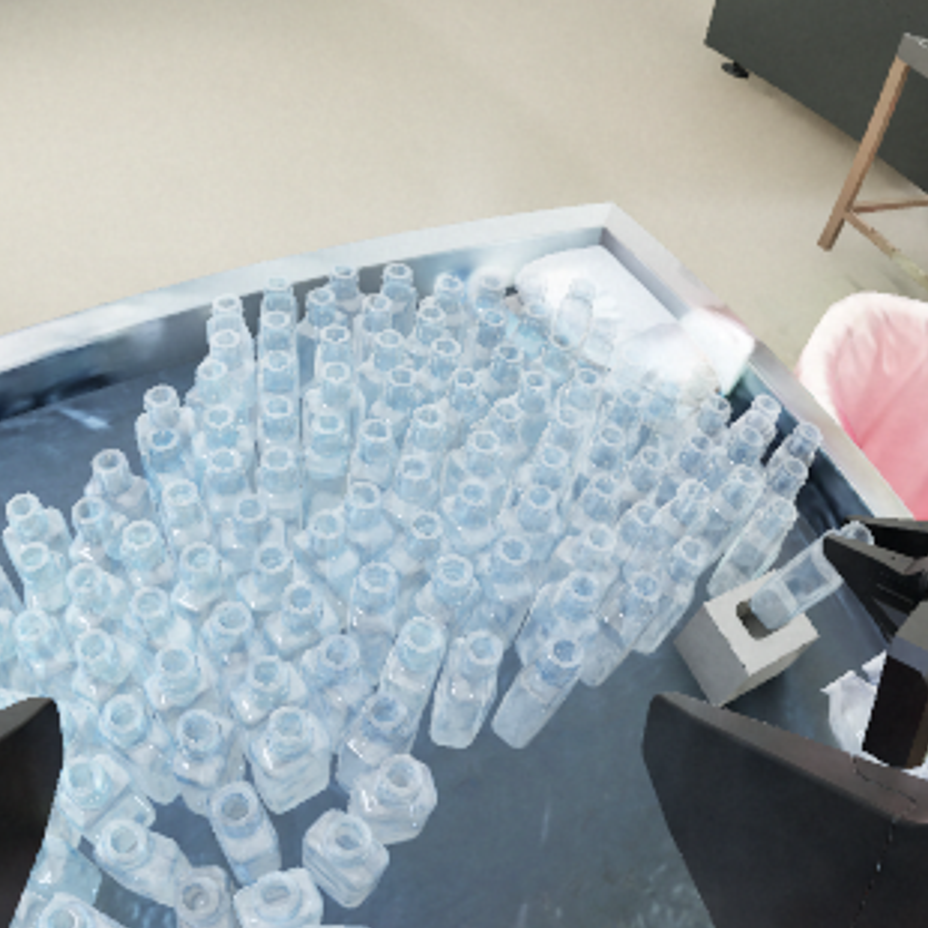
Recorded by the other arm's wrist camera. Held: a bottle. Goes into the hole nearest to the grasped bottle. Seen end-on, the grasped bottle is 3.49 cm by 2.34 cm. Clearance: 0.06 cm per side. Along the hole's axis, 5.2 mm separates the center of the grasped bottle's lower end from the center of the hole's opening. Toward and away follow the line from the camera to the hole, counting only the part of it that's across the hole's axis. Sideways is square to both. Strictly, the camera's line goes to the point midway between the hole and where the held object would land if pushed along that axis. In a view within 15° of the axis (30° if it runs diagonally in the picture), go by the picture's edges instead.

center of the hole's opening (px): [764, 614]
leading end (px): [772, 603]
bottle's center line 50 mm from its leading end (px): [825, 565]
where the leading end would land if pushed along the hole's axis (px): [768, 607]
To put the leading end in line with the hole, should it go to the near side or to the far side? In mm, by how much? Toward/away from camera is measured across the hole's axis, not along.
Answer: Hard to tell from this view: probably between 9 mm to the near side and 2 mm to the far side. I'd look again from closer, or from another side.
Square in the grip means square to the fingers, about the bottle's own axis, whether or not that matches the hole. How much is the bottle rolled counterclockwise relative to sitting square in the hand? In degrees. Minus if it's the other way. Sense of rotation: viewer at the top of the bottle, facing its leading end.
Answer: 4
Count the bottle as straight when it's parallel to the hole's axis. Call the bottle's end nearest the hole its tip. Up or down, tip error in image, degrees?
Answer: Up 9°
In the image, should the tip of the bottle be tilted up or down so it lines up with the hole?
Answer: down
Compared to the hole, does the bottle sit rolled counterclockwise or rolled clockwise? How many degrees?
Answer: counterclockwise, 15 degrees
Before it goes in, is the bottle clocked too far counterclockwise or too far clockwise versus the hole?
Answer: counterclockwise
